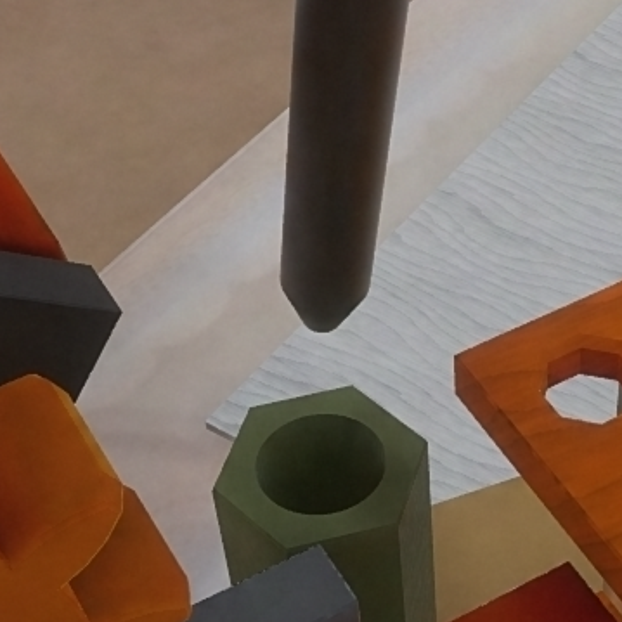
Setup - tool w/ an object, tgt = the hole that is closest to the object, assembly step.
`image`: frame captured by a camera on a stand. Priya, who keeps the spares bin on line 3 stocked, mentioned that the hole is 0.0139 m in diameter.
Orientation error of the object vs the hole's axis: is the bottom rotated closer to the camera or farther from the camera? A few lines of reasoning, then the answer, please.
Bottom at (321, 317)
30 mm back along its center line: (340, 124)
If it were straight, that would be at (295, 81)
The difference has a component of 41.2 px closer to the camera
At about 7.05 px/mm, that's 41.2 / 7.05 = 5.8 mm
Its tail end leans asin(5.8 / 30) = 11° that way, so its bottom points farther from the camera
=> Farther

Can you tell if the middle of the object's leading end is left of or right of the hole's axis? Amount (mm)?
Right, 1.8 mm

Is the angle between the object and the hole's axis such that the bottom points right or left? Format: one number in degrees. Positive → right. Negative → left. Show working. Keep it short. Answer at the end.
Bottom at (321, 317)
30 mm back along its center line: (340, 124)
If it were straight, that would be at (295, 81)
The difference has a component of 39.1 px right
At about 11.39 px/mm, that's 39.1 / 11.39 = 3.4 mm
Its tail end leans asin(3.4 / 30) = 7° that way, so its bottom points left
=> -7

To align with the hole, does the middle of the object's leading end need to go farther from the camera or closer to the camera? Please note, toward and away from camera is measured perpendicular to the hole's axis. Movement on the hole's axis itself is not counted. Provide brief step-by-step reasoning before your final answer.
Bottom at (321, 317), hole at (320, 463)
Gap along the axis ≈ 14.9 mm
Pushed straight in, it lands at (332, 413)
Its miss has a component of 47.6 px farther from the camera
Scale that way ≈ 7.05 px/mm
Offset = 47.6 / 7.05 = 6.8 mm
=> Closer
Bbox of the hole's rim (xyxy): [255, 414, 386, 515]
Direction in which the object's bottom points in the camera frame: [-0.14, 0.54, 0.83]
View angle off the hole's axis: 40°
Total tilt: 13°
